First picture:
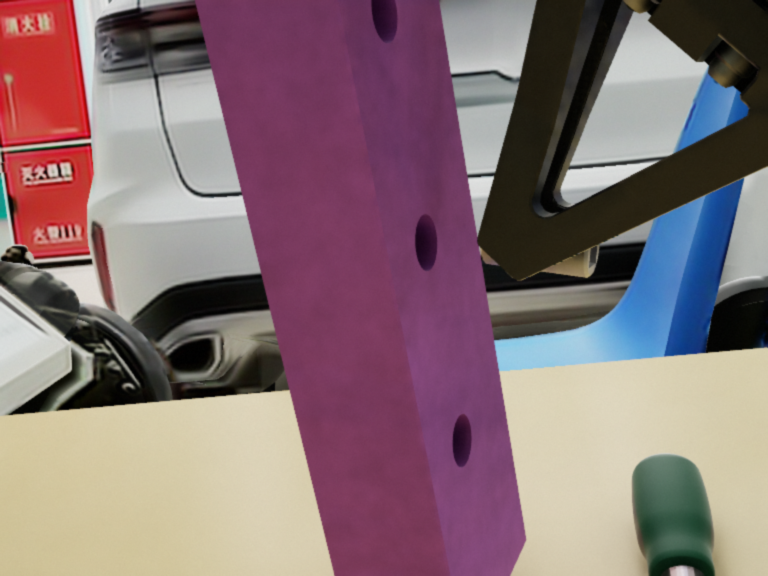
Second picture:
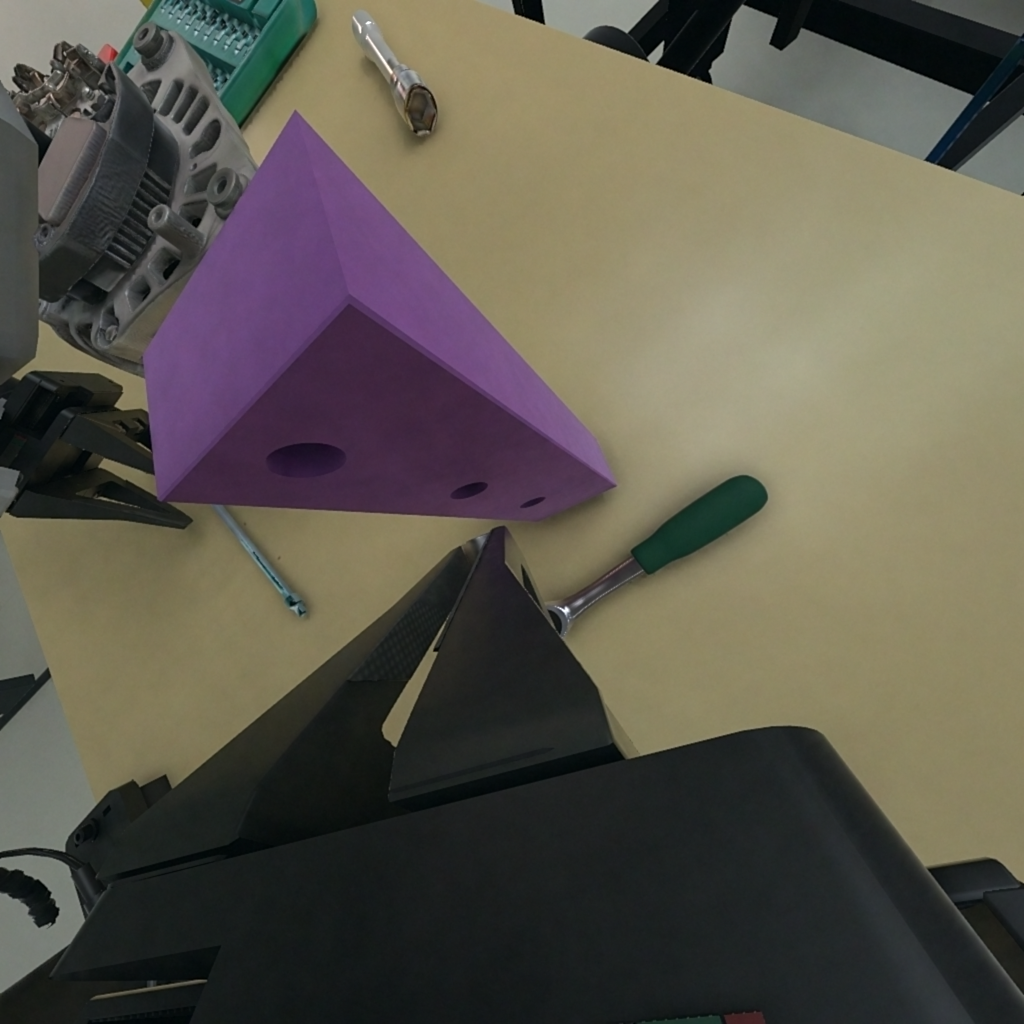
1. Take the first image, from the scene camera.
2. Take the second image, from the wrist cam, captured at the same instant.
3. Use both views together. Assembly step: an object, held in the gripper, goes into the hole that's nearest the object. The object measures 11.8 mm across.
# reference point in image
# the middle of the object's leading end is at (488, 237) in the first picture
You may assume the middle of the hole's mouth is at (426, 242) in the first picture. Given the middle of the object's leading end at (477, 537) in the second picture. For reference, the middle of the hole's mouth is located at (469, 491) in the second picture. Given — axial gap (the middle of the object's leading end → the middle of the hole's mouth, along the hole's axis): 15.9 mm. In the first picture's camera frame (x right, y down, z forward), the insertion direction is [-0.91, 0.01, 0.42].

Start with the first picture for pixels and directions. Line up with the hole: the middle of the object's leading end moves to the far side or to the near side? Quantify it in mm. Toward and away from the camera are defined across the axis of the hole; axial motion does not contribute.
far side, 2.2 mm
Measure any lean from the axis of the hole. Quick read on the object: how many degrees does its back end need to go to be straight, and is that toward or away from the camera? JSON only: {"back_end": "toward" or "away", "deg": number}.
{"back_end": "toward", "deg": 2}
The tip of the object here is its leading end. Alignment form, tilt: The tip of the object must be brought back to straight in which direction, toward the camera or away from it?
The tip must be brought back 2° away from the camera.
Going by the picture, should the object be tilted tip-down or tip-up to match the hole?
tip-down
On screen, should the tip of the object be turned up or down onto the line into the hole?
down
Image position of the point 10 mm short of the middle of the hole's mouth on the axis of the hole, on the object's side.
(466, 241)
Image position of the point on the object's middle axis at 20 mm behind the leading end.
(575, 248)
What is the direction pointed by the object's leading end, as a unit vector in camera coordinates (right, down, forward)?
[-0.91, -0.14, 0.38]
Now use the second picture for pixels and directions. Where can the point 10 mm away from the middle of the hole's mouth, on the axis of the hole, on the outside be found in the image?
(478, 518)
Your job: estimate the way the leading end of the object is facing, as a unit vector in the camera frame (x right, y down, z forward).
[-0.38, -0.92, 0.07]
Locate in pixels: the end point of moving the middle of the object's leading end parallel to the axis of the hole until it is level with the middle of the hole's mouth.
(462, 492)
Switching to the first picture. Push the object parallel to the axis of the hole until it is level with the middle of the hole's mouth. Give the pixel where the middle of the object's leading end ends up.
(422, 239)
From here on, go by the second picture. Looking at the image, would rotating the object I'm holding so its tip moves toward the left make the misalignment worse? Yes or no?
Yes
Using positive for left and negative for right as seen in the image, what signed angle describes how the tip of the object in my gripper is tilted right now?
3°
